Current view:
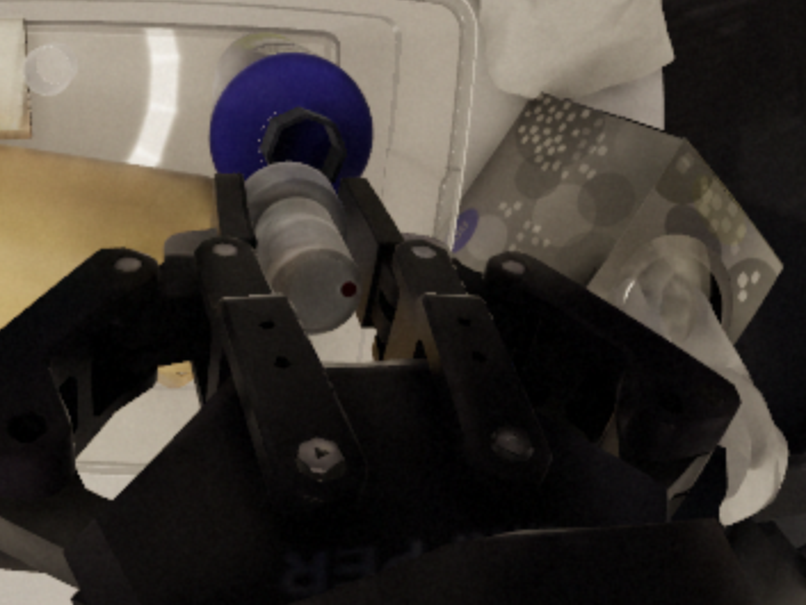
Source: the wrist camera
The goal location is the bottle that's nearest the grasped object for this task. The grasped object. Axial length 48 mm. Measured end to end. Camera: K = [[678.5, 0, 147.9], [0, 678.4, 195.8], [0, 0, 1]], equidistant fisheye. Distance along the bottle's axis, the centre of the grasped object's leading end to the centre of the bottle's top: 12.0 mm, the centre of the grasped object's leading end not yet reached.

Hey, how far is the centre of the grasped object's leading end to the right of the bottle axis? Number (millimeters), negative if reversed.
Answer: -7.5

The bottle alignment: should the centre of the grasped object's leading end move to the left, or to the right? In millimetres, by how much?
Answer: Right, 7.5 mm

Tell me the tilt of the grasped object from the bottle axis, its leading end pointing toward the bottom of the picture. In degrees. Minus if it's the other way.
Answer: -1.5

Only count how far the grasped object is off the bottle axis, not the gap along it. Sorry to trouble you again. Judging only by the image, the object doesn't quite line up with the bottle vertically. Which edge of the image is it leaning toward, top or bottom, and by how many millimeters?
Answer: Bottom, 13.0 mm

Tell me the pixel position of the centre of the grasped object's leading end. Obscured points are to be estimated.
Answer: [285, 213]

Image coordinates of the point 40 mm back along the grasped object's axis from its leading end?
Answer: [317, 277]

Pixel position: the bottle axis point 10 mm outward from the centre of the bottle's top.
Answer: [315, 162]

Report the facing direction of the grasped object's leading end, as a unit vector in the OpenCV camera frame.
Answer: [0.02, -0.30, 0.95]

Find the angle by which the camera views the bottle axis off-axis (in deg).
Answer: 17.7 deg

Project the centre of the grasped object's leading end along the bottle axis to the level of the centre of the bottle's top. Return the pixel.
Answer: [278, 200]

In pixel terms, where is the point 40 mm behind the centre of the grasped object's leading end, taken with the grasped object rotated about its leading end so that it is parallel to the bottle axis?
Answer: [320, 272]

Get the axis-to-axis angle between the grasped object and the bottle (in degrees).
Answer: 1.6 deg
